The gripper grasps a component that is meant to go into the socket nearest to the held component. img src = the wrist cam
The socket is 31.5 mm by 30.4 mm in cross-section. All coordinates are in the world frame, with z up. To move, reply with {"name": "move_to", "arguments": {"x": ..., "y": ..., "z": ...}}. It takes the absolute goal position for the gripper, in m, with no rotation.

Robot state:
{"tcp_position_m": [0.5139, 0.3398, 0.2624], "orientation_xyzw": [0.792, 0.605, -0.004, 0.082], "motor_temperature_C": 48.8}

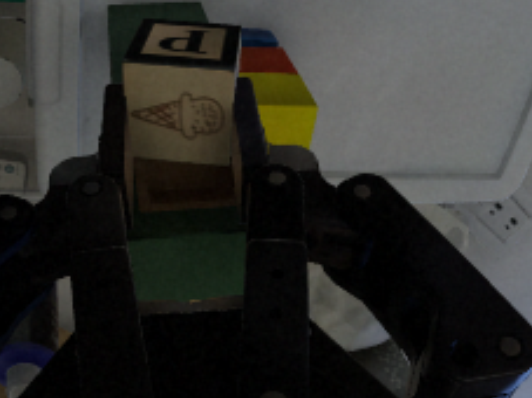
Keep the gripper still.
{"name": "move_to", "arguments": {"x": 0.5139, "y": 0.3398, "z": 0.2624}}

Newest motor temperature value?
48.8 C
